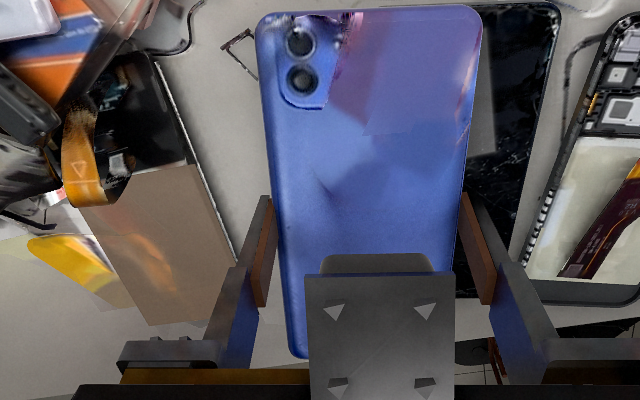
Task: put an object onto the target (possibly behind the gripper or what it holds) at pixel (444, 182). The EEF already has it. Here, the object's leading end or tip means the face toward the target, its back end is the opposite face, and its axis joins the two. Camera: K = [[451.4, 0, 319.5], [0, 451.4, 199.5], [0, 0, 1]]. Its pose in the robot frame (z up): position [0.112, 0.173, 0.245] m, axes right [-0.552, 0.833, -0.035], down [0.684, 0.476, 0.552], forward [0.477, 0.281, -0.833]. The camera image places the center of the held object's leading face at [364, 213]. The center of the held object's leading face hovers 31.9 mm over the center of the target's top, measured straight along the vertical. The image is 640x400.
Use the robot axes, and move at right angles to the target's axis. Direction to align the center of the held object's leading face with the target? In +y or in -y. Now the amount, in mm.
35.2 mm +y
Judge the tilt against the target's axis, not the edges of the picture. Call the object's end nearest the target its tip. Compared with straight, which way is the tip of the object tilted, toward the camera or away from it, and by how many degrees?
Away from the camera, 4°
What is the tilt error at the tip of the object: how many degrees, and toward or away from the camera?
4° away from the camera
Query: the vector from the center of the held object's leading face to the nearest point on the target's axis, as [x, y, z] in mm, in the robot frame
[-19.8, 35.2, 0.0]
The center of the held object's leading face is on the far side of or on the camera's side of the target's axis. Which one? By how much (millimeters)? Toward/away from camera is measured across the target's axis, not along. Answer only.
14.4 mm to the camera's side
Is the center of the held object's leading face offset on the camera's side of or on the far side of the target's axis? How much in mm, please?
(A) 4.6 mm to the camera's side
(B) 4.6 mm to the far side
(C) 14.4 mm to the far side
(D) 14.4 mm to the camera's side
D
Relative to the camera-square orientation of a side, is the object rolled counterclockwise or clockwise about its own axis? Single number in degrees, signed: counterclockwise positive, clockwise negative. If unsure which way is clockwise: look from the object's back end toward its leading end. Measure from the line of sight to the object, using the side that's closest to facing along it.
-4
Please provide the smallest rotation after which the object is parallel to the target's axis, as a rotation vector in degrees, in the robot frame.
[-2, 3, 0]
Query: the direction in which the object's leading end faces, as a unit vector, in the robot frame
[0.05, 0.04, -1.00]
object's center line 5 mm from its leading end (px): [365, 220]
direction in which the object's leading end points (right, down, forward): [0.04, -0.50, 0.87]
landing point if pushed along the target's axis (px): [361, 175]
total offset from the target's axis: 40.4 mm
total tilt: 4°
